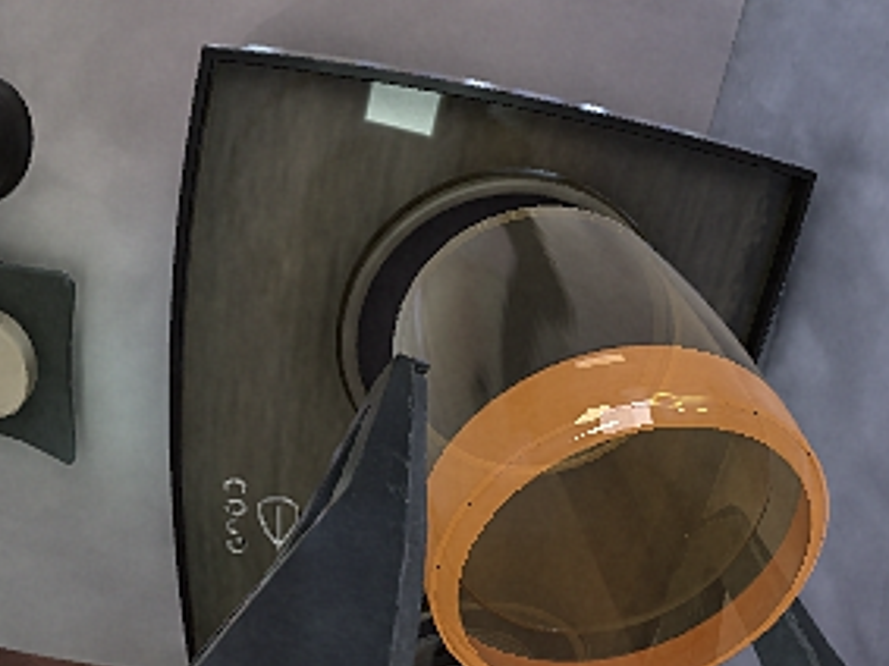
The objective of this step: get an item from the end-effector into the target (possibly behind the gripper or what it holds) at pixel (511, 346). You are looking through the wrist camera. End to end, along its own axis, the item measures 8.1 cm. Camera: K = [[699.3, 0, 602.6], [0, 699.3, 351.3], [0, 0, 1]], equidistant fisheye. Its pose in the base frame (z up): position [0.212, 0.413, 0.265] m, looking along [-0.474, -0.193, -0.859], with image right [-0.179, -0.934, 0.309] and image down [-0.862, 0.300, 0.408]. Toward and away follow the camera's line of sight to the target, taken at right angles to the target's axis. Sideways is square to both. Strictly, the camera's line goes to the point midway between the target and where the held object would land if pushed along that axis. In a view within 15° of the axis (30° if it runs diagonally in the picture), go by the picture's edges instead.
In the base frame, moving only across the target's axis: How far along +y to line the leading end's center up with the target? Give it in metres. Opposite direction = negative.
0.0056

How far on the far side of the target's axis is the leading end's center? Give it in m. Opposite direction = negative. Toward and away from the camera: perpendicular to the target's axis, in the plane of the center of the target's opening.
-0.0044

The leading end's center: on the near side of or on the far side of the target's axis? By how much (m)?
Near side, 0.0044 m

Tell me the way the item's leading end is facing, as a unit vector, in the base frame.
[0.01, -0.05, -1.00]

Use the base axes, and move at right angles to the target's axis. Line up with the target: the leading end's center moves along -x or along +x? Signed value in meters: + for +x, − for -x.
-0.0056

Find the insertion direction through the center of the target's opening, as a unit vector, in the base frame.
[0.00, 0.00, -1.00]

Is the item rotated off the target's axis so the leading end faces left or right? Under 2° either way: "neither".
Right
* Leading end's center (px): [542, 350]
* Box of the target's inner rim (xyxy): [354, 193, 657, 476]
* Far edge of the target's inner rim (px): [571, 457]
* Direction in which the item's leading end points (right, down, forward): [-0.26, -0.43, 0.86]
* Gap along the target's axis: 0.0186 m
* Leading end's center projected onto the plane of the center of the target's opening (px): [526, 321]
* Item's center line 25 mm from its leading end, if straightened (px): [570, 398]
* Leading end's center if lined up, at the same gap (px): [525, 376]
